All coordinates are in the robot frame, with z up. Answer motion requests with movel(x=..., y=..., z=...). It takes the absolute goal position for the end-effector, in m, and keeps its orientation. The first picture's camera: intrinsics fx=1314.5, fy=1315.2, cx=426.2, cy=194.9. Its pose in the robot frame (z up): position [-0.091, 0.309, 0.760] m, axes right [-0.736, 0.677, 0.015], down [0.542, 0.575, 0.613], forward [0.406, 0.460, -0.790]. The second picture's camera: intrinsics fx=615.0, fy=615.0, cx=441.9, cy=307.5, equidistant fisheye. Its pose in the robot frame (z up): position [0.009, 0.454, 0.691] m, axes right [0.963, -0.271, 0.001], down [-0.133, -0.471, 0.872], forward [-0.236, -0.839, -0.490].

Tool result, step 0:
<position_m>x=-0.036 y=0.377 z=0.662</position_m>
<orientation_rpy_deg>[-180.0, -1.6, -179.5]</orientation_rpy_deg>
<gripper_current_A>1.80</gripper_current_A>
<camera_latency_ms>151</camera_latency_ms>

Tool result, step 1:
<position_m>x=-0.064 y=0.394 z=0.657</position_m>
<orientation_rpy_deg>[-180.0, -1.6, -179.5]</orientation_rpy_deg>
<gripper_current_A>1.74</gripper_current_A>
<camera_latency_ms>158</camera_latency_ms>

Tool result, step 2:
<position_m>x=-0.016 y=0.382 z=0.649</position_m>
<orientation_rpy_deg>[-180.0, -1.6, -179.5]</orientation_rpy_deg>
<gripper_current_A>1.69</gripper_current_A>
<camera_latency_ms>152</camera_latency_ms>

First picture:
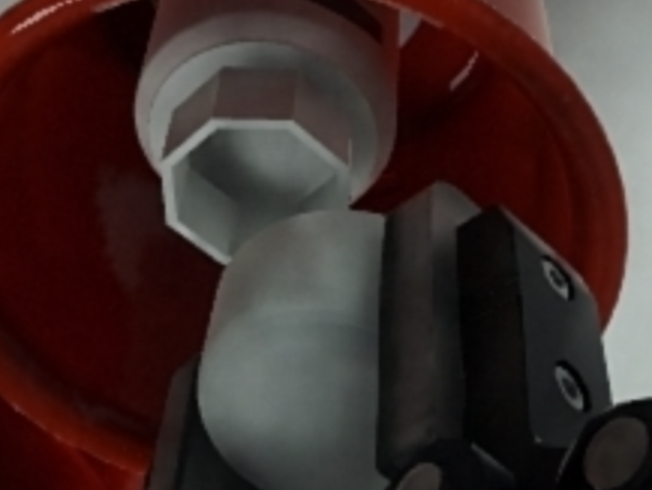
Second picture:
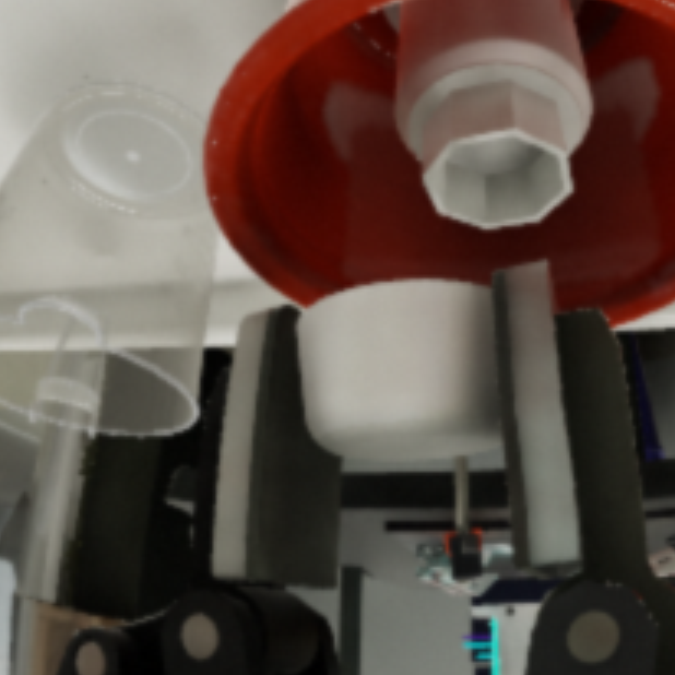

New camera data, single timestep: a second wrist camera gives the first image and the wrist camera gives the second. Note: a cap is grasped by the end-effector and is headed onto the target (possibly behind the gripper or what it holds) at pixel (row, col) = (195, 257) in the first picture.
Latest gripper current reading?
1.69 A
